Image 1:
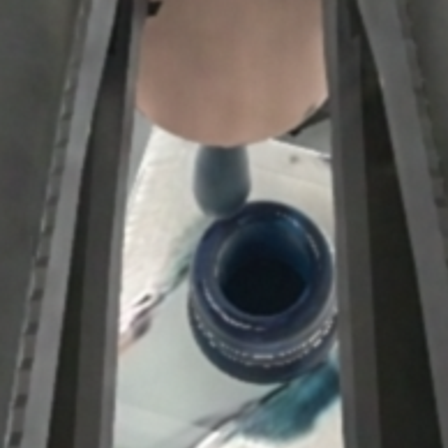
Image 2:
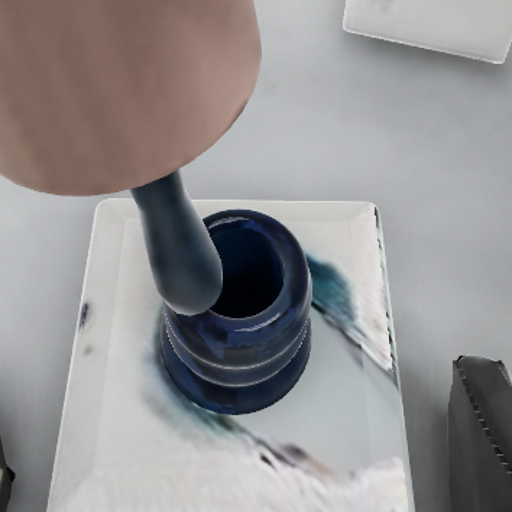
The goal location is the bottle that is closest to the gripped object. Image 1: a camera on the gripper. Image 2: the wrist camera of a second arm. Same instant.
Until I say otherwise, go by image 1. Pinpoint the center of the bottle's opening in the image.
(262, 266)
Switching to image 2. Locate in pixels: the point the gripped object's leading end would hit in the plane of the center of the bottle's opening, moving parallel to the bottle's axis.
(196, 320)
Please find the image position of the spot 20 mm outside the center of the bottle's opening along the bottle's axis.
(243, 117)
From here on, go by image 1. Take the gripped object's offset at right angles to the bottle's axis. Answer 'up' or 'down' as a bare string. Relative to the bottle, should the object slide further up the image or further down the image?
down
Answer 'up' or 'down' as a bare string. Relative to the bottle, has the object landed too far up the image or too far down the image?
up
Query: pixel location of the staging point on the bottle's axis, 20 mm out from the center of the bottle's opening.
(256, 194)
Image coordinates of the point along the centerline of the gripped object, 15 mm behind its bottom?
(224, 110)
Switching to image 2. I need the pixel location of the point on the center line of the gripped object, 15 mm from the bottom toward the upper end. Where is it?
(153, 175)
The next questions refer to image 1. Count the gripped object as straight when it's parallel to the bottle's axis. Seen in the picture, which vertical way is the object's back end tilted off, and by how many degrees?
Up, 8°
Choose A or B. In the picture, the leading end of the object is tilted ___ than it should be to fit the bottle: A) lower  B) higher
A
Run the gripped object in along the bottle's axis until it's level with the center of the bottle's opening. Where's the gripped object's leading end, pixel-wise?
(223, 215)
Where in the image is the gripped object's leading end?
(220, 198)
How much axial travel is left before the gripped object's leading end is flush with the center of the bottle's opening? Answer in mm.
4.7 mm
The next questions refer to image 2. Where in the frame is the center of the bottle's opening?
(238, 267)
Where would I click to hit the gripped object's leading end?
(195, 292)
